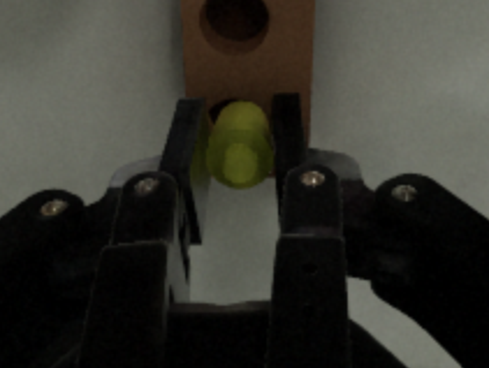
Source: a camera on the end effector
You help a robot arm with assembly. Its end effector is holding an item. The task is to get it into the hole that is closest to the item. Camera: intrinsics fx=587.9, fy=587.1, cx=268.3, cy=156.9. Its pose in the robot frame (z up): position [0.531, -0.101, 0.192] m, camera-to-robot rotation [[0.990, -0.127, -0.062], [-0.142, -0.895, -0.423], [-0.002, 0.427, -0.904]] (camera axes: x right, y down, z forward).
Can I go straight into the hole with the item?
Not yet. Move the item 1.8 mm left and 2.9 mm farther from the camera. Then guide it straight in.
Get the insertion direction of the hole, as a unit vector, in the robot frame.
[0.00, 0.00, -1.00]
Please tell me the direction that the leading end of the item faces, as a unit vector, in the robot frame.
[-0.01, 0.02, -1.00]
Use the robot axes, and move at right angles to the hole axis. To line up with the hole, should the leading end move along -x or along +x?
-x
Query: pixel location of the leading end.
(242, 124)
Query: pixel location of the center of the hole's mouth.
(236, 129)
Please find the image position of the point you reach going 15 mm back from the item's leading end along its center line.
(240, 145)
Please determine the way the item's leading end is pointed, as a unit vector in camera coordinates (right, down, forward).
[-0.01, -0.44, 0.90]
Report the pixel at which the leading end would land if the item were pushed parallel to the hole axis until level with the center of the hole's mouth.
(242, 121)
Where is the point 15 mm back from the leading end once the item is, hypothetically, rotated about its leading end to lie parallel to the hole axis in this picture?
(240, 144)
